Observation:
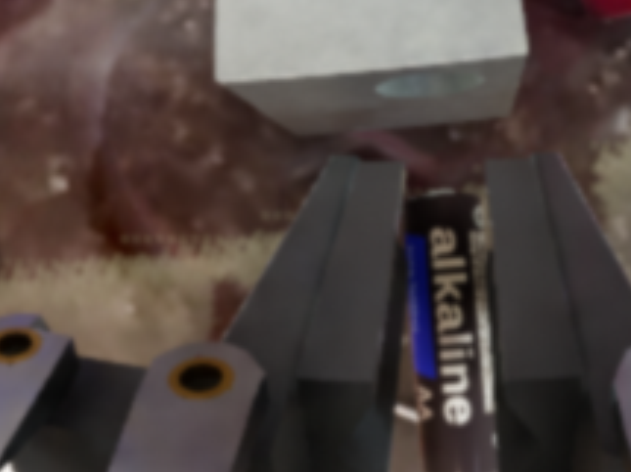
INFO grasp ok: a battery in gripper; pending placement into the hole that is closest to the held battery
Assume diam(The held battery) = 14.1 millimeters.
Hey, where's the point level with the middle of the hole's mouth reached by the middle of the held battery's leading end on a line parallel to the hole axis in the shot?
(430, 85)

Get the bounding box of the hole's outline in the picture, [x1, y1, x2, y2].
[376, 71, 483, 97]

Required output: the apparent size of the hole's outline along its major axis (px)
108 px

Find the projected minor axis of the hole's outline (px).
24 px

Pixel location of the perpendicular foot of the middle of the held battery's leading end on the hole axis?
(440, 192)

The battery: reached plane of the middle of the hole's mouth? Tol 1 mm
no

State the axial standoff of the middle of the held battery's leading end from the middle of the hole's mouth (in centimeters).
1.96 cm

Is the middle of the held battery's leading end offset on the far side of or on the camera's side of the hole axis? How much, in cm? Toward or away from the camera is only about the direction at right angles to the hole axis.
Hard to tell from this view: somewhere between 0.50 cm to the camera's side and 0.60 cm to the far side. I'd look again from closer, or from another side.

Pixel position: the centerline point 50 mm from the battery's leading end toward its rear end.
(465, 470)

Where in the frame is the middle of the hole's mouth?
(429, 85)

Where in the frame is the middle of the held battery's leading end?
(441, 191)

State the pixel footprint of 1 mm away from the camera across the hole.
1.2
